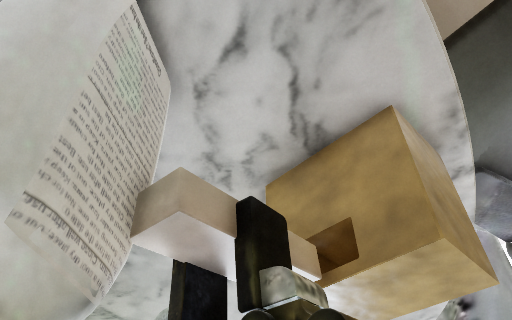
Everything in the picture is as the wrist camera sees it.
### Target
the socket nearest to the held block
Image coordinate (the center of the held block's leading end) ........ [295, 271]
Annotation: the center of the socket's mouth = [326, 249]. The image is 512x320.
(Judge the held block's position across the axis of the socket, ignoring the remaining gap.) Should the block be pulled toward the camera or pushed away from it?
pulled
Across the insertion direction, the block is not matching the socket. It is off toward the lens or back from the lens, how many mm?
Back from the lens, 3 mm.
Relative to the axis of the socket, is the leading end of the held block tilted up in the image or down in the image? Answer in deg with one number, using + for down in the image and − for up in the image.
-1
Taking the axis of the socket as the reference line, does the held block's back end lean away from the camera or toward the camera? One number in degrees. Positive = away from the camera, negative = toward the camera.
-10
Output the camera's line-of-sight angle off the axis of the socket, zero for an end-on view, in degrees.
44
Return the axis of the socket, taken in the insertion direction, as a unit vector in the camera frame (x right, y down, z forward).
[0.71, 0.49, 0.50]
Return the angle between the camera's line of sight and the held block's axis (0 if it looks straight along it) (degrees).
37
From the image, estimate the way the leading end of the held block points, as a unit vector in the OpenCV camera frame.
[0.62, 0.45, 0.64]
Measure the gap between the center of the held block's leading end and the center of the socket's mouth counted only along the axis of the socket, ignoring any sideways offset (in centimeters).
0.8
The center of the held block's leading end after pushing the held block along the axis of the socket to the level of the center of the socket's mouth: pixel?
[306, 277]
